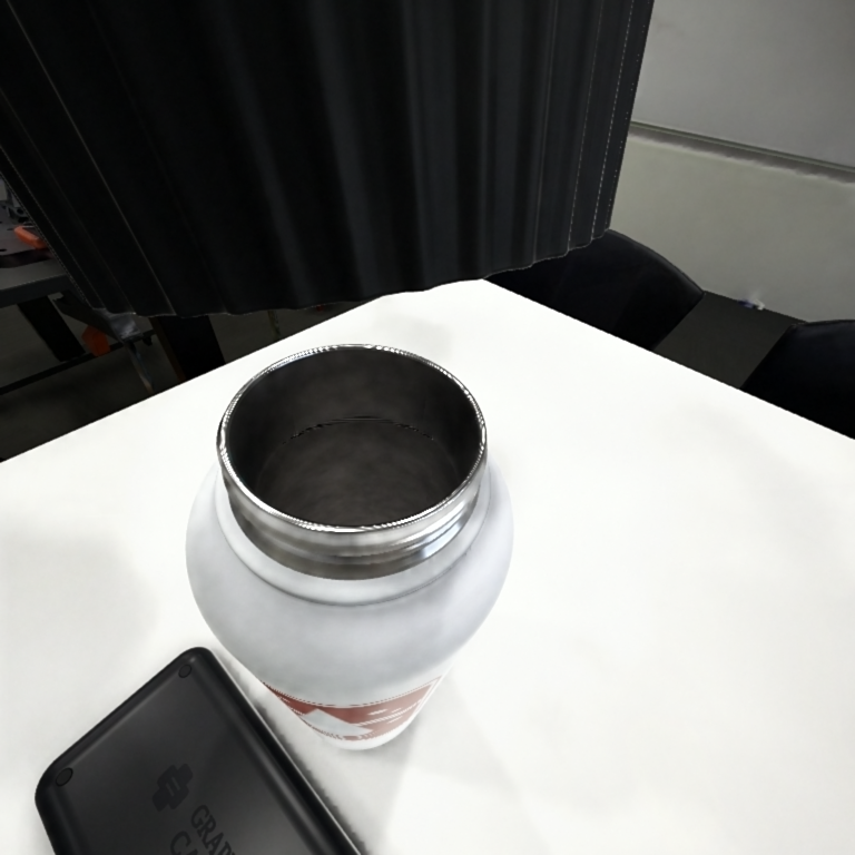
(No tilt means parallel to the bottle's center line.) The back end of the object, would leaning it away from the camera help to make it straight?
No
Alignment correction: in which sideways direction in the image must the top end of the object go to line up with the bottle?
Right
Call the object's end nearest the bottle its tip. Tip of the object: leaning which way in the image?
Right
